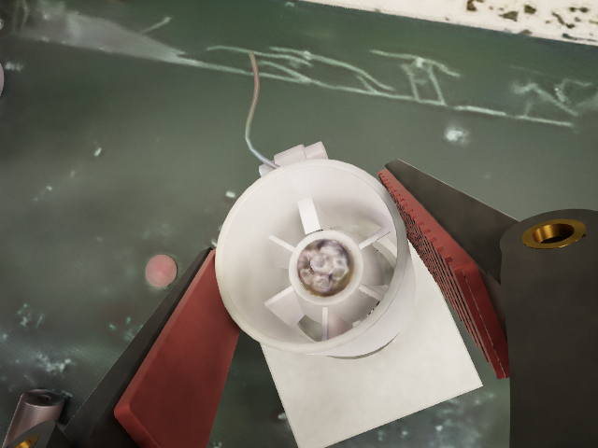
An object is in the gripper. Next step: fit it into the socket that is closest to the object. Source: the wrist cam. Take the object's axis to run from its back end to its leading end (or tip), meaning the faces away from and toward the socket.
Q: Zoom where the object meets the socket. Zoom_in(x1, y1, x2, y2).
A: zoom_in(160, 180, 410, 430)
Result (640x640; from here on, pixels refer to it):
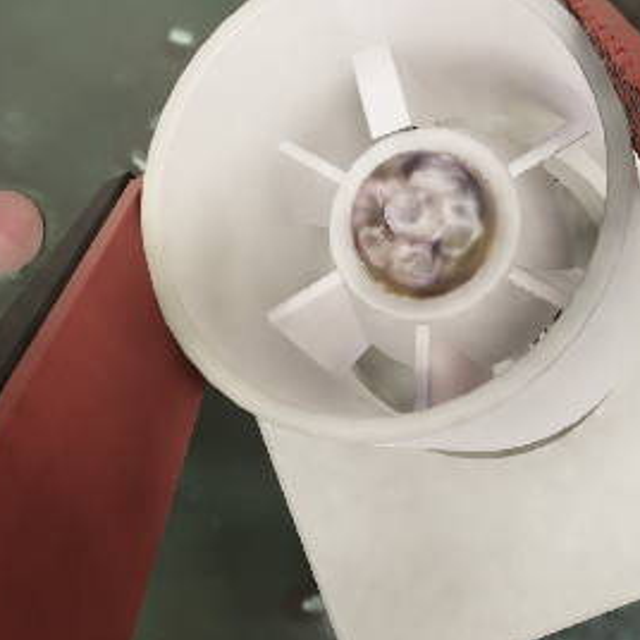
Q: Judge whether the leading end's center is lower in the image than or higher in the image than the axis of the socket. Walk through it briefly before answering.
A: Leading end at [472, 266], socket at [476, 293]
Gap along the axis ≈ 21.0 mm
Pushed straight in, it lands at [468, 263]
Its miss has a component of 30.5 px up in the image
Scale that way ≈ 5.64 px/mm
Offset = 30.5 / 5.64 = 5.4 mm
Answer: Higher
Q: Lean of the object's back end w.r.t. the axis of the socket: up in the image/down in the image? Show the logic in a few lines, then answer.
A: Leading end at [472, 266]
50 mm back along its center line: [380, 185]
If it were straight, that would be at [489, 279]
The difference has a component of 94.4 px up in the image
At about 8.93 px/mm, that's 94.4 / 8.93 = 10.6 mm
Its back end leans asin(10.6 / 50) = 12° that way, so its leading end points down in the image
Answer: Up
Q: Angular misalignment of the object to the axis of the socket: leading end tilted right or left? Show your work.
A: Leading end at [472, 266]
50 mm back along its center line: [380, 185]
If it were straight, that would be at [489, 279]
The difference has a component of 107.5 px left
At about 8.9 px/mm, that's 107.5 / 8.9 = 12.1 mm
Its back end leans asin(12.1 / 50) = 14° that way, so its leading end points right
Answer: Right
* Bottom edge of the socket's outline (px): [478, 459]
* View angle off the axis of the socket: 4°
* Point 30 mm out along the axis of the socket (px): [484, 305]
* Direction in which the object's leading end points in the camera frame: [0.32, 0.32, 0.89]
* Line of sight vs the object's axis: 16°
